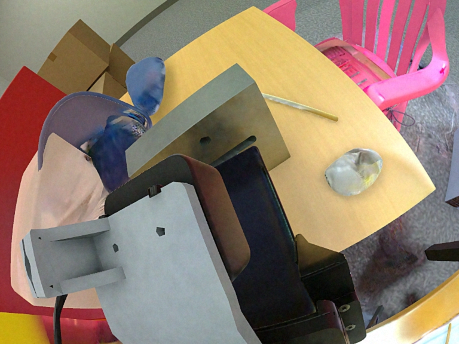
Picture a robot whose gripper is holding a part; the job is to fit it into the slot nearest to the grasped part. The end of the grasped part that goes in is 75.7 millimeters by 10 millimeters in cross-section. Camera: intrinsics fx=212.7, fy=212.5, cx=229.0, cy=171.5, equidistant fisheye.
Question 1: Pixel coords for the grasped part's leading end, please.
(224, 163)

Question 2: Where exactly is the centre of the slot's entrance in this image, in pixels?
(224, 158)

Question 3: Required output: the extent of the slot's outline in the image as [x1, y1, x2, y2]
[193, 136, 255, 179]

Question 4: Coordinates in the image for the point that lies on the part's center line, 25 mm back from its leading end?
(229, 182)

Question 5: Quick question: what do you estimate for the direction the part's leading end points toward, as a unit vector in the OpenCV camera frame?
[-0.21, -0.74, 0.64]

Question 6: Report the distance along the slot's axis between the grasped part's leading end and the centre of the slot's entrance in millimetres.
4 mm

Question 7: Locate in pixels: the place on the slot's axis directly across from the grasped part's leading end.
(225, 161)

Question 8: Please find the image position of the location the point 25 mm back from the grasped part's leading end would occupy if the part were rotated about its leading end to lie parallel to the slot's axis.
(234, 182)

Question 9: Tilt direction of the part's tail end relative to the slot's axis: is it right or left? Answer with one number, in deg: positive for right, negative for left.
-9

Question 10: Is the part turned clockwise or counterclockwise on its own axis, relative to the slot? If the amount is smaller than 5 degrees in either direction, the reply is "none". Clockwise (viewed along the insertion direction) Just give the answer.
none

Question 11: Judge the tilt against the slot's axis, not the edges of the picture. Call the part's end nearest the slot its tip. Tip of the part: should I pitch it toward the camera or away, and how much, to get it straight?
Toward, 9°

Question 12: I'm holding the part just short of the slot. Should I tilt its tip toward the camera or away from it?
Toward the camera.
